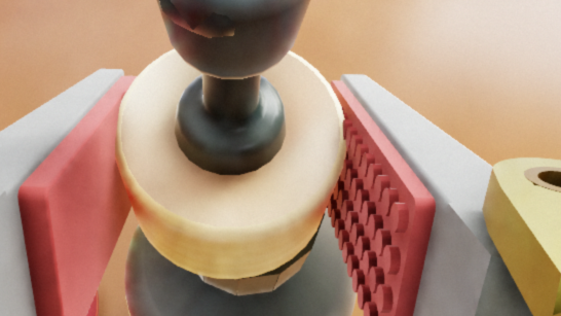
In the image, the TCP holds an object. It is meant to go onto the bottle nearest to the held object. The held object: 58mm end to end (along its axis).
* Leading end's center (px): [228, 188]
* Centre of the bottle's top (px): [248, 204]
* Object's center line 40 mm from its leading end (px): [232, 47]
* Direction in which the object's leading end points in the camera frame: [0.01, 0.39, 0.92]
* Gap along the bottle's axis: 8 mm
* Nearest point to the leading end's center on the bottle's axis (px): [249, 189]
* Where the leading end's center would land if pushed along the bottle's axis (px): [228, 203]
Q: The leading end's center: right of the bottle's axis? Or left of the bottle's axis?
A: Left
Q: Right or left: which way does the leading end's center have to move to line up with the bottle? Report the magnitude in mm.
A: Right, 4 mm
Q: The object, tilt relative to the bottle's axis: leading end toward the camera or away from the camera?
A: Toward
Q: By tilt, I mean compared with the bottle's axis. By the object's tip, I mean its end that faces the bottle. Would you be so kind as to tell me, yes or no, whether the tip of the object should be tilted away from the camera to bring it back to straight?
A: Yes
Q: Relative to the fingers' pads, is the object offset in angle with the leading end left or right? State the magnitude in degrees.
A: 0°
